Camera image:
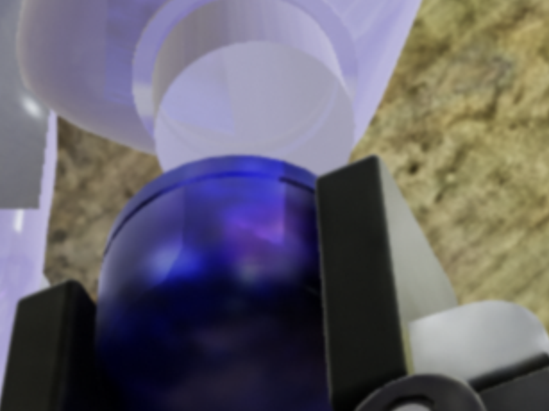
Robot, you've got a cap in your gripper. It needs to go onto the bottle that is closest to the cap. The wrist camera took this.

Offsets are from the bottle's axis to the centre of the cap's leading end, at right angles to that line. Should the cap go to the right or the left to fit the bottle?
It should go to the right.
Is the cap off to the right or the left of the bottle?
It's off to the left.
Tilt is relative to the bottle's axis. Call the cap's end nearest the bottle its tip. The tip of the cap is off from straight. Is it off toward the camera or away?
toward
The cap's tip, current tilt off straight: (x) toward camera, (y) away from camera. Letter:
x
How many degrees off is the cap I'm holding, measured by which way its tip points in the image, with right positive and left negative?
4°
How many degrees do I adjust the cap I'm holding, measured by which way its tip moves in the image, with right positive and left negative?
-4°
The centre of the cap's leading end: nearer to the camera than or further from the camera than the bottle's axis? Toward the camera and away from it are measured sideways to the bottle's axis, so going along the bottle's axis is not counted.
Further
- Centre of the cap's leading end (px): (238, 269)
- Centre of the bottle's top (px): (255, 133)
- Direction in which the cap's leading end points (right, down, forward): [0.02, -0.45, 0.89]
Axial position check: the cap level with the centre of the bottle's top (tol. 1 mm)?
No
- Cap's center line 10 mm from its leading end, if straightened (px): (244, 319)
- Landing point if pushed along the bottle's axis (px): (224, 154)
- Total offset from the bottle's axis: 4.9 mm
